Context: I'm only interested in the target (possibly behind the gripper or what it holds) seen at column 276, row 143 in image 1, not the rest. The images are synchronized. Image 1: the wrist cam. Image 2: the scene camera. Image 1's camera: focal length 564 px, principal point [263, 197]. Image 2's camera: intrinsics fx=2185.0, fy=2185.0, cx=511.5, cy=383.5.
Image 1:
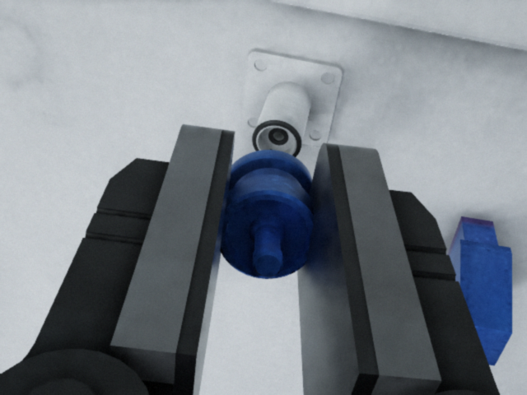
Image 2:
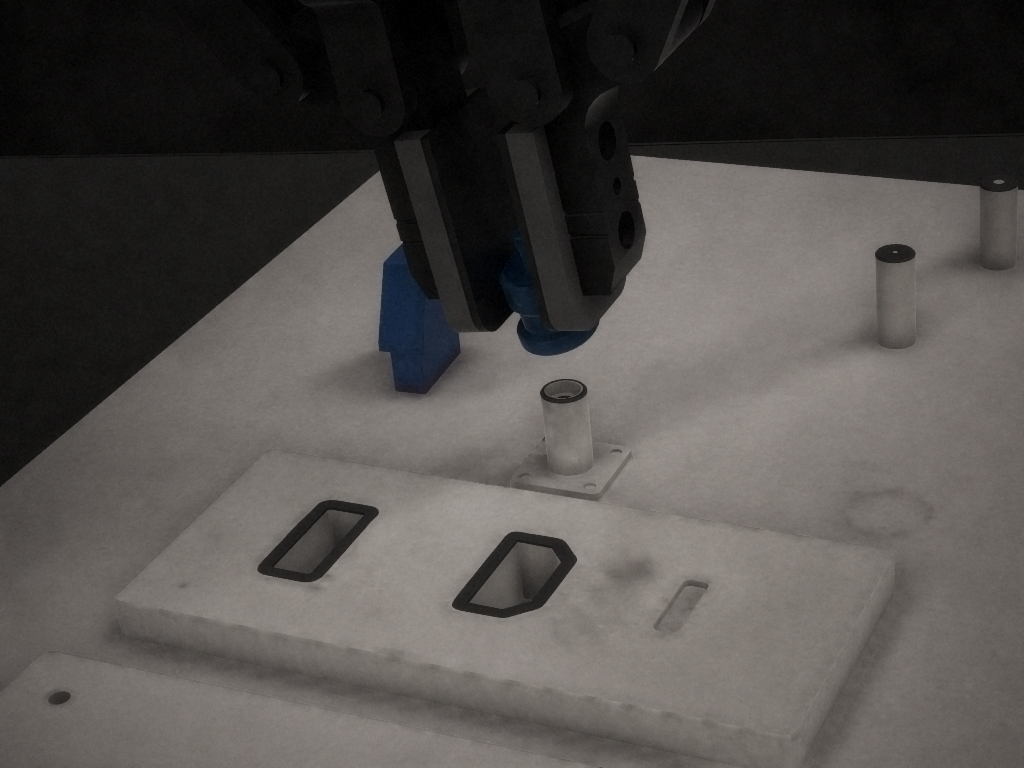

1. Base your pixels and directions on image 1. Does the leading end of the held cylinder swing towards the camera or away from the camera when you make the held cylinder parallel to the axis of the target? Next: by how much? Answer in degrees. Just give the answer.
14.7° towards
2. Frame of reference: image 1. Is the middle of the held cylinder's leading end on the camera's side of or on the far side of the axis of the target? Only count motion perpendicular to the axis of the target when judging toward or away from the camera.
Far side
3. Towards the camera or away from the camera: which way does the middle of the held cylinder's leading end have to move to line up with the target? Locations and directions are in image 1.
Towards
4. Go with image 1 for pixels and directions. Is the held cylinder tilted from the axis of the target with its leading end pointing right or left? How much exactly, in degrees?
6.7° left
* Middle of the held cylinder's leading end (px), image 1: [267, 190]
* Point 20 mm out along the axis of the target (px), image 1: [253, 217]
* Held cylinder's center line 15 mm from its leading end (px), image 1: [267, 237]
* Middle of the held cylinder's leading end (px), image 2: [561, 331]
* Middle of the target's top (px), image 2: [563, 389]
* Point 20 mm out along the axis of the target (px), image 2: [553, 287]
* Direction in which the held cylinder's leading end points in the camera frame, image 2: [0.32, 0.75, 0.58]
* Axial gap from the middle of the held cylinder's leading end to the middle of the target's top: 10.2 mm
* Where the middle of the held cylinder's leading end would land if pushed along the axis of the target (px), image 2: [565, 382]
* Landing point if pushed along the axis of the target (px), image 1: [277, 155]
